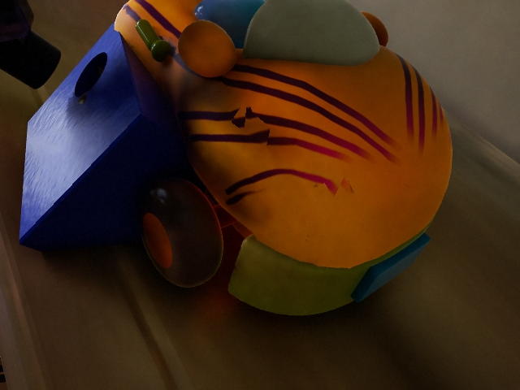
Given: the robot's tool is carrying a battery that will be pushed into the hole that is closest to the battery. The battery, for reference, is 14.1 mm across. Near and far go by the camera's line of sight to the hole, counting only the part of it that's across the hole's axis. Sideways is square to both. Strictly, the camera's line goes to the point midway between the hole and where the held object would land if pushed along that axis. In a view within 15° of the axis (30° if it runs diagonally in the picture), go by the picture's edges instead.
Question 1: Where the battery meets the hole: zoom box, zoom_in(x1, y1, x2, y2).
zoom_in(0, 10, 150, 160)
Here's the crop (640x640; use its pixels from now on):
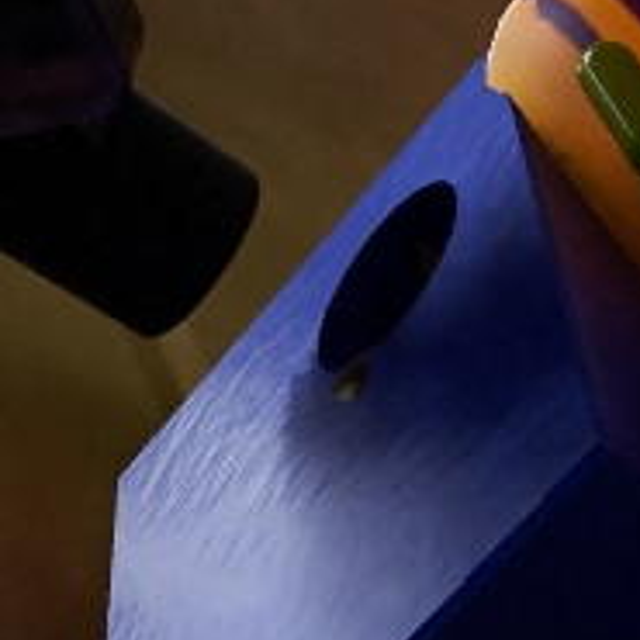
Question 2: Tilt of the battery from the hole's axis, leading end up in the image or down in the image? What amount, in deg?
0°
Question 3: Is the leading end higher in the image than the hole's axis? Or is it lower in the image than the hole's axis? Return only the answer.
Lower
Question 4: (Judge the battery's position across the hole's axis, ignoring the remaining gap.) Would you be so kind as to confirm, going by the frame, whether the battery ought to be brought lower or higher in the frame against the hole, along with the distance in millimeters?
Higher, 6.0 mm
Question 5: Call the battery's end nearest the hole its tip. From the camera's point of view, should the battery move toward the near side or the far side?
Toward the near side.
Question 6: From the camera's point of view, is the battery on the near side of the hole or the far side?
The far side.
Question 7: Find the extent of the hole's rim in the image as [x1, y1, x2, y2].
[316, 181, 457, 372]
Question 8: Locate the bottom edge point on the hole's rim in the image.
[323, 369]
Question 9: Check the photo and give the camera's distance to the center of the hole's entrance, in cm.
14.3 cm
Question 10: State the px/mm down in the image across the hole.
14.0
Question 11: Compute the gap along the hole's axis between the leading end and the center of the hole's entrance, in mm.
9.0 mm
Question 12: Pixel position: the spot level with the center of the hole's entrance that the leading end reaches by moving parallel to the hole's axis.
[320, 331]
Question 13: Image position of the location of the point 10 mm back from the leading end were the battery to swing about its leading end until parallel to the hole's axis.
[60, 164]
